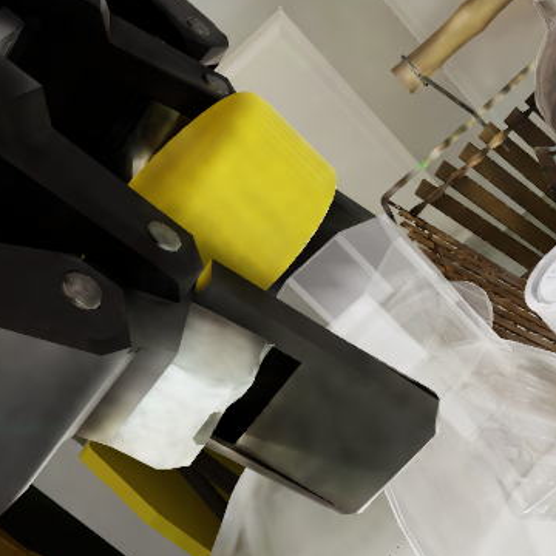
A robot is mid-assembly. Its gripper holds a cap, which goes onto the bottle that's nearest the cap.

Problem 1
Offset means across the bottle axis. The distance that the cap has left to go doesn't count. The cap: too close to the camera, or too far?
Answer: Too far
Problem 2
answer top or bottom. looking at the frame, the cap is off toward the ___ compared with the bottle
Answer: bottom
